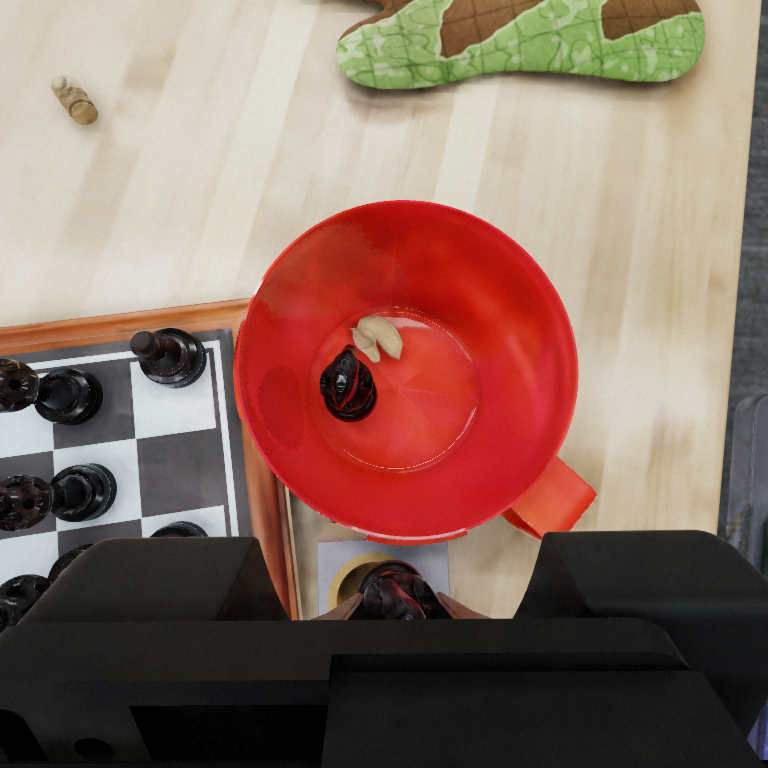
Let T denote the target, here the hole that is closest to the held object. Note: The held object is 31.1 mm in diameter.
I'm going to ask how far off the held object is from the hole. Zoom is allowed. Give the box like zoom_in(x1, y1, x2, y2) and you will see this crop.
zoom_in(230, 480, 500, 750)
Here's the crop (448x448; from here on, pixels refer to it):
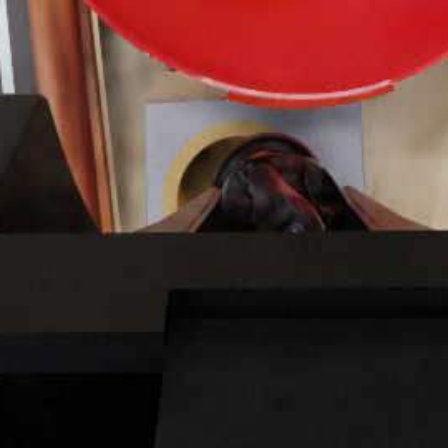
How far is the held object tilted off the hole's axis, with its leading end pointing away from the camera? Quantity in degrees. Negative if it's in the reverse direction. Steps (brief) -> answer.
Leading end at (269, 197)
50 mm back along its center line: (280, 223)
If it were straight, that would be at (291, 287)
The difference has a component of 62.3 px towards the camera
At about 5.67 px/mm, that's 62.3 / 5.67 = 11.0 mm
Its back end leans asin(11.0 / 50) = 13° that way, so its leading end points away from the camera
Answer: 13
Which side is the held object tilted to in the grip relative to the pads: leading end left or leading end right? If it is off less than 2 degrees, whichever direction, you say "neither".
left
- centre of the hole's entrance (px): (238, 200)
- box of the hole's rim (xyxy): [176, 136, 298, 266]
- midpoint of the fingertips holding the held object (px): (277, 205)
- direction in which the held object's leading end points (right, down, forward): [-0.02, 0.37, 0.93]
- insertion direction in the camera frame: [-0.06, 0.16, 0.99]
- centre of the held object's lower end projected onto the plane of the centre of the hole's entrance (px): (268, 192)
